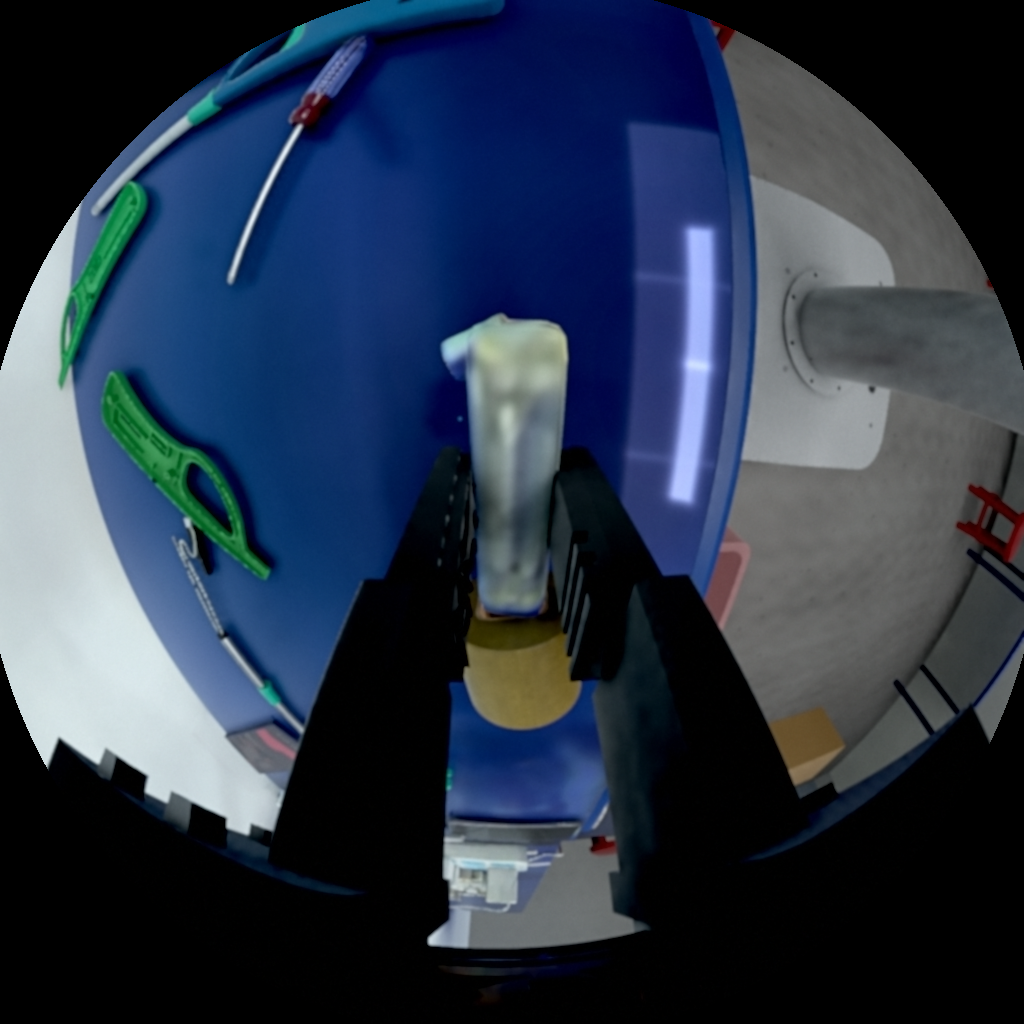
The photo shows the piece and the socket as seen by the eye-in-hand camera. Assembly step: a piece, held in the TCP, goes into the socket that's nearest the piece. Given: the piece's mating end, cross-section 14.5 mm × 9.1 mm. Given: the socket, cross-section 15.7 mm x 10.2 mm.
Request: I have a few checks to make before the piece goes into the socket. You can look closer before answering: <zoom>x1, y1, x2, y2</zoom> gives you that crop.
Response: <zoom>360, 440, 630, 710</zoom>
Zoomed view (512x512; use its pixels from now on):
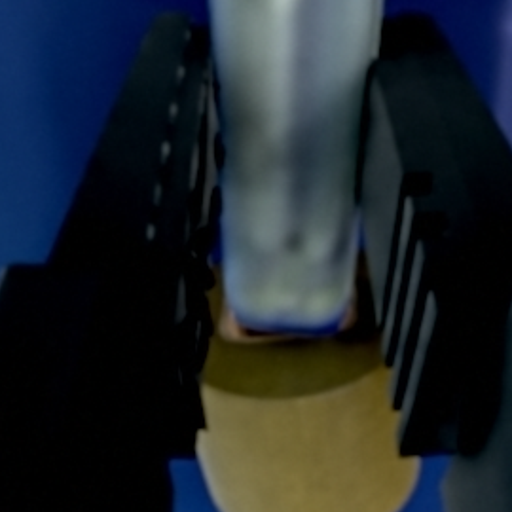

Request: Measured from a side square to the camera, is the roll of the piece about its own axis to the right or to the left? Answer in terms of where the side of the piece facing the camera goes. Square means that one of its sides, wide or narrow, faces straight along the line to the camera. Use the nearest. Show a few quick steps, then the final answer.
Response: Across its leading end, its midline runs from (238, 307) to (341, 317)
Square to the camera, that would run from (237, 311) to (341, 313)
So it's rolled about 7° to the left
Answer: left

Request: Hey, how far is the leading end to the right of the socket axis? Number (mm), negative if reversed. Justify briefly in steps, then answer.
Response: Leading end at (289, 312), socket at (289, 309)
Gap along the axis ≈ 1.4 mm
Pushed straight in, it lands at (291, 321)
Its miss has a component of 0.3 px to the right
Scale that way ≈ 7.86 px/mm
Offset = 0.3 / 7.86 = 0.0 mm
Answer: 0.0

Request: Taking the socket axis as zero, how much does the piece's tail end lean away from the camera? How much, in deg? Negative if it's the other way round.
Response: -13

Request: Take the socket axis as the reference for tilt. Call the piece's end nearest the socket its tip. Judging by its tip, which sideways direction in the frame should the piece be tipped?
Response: Right

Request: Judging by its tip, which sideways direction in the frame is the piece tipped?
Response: Left

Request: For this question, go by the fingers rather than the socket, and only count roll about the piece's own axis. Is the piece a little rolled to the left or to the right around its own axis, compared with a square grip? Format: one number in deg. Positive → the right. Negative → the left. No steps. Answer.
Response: -9

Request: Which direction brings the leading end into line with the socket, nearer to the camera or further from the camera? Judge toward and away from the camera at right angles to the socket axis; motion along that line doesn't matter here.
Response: further

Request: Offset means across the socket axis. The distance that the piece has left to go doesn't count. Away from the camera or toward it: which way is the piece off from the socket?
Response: toward

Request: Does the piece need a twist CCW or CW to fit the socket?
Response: It needs an 8° twist CCW.

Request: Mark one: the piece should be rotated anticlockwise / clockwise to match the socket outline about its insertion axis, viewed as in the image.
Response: anticlockwise

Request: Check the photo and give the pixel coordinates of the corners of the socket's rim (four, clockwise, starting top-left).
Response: (231, 290), (347, 280), (352, 329), (226, 339)

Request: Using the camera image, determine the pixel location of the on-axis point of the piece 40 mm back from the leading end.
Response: (293, 20)

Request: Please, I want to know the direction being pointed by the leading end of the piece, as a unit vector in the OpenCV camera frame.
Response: [-0.01, 0.80, 0.59]

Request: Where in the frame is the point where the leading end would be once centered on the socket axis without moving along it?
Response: (287, 300)
